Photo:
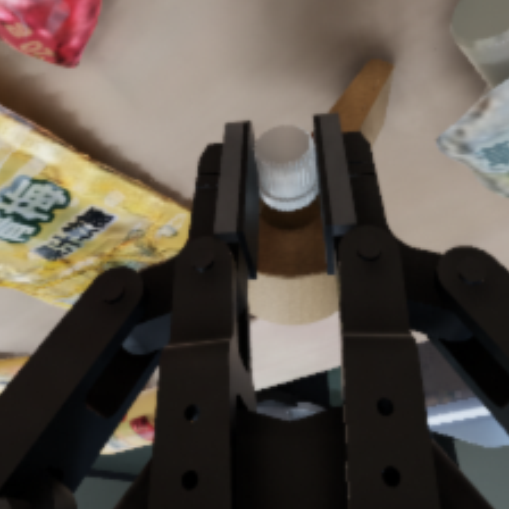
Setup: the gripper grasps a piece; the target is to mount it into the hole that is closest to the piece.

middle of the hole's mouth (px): [289, 201]
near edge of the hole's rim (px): [290, 230]
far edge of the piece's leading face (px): [288, 164]
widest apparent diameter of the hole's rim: 67 px
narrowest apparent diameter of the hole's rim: 54 px
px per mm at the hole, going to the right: 3.1
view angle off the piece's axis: 40°
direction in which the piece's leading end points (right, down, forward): [0.12, 0.66, 0.74]
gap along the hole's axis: 15.3 mm
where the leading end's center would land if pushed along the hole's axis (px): [290, 217]
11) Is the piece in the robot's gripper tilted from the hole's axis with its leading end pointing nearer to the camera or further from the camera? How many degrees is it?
nearer, 2°
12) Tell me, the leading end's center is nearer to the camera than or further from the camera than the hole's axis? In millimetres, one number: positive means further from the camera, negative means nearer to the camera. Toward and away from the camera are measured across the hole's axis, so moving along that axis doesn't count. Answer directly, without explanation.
-6.3
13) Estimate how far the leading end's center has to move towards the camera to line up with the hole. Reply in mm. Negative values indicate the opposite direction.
-6.3
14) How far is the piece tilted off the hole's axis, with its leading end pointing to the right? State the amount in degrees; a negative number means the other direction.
+4
